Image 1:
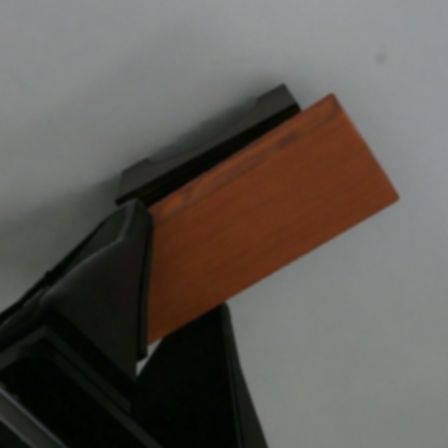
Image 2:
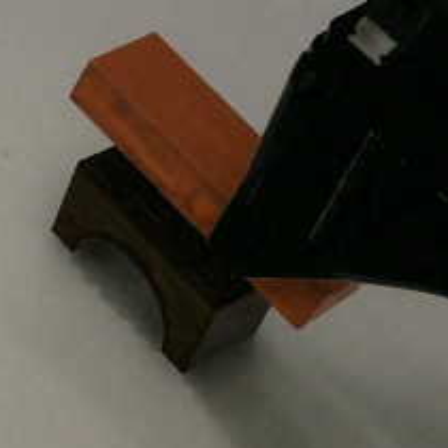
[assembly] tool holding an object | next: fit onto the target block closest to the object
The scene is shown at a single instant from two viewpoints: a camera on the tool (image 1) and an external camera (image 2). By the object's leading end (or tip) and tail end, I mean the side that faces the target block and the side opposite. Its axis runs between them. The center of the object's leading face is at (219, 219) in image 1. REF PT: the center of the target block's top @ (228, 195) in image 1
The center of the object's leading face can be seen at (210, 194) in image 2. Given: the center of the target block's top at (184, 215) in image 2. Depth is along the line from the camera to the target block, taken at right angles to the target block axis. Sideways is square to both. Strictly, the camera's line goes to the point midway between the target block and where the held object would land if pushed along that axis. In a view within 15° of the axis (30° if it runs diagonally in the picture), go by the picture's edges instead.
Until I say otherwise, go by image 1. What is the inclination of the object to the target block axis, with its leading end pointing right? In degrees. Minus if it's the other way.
1
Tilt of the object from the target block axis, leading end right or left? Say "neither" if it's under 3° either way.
neither
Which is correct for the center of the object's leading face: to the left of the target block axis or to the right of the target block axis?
Left
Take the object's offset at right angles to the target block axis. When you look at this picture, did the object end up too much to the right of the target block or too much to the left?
left
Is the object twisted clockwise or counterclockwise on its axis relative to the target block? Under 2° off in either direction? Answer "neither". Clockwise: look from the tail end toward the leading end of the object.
Counterclockwise
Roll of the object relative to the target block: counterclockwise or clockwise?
Counterclockwise
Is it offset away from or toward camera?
Away
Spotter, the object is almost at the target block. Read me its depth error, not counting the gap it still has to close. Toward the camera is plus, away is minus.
-2 mm
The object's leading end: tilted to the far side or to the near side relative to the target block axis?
Near side
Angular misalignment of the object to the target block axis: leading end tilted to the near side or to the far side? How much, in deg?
Near side, 9°
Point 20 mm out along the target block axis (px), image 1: (233, 220)
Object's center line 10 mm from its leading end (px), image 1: (221, 239)
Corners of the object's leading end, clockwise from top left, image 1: (59, 263), (332, 90), (387, 174), (123, 330)
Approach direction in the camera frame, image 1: [-0.04, -0.32, 0.95]
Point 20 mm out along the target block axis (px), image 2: (208, 165)
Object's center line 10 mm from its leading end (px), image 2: (228, 169)
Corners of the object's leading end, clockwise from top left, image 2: (66, 97), (132, 67), (355, 292), (296, 332)
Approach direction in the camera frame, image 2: [-0.23, 0.57, 0.79]
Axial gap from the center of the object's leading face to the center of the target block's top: 12 mm
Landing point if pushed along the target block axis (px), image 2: (196, 224)
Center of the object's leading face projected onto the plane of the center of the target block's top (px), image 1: (217, 204)
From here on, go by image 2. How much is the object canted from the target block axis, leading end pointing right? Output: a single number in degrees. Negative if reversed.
-8
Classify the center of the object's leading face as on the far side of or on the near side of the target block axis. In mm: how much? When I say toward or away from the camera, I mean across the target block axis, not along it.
Near side, 1 mm
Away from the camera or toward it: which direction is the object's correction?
Away from the camera.
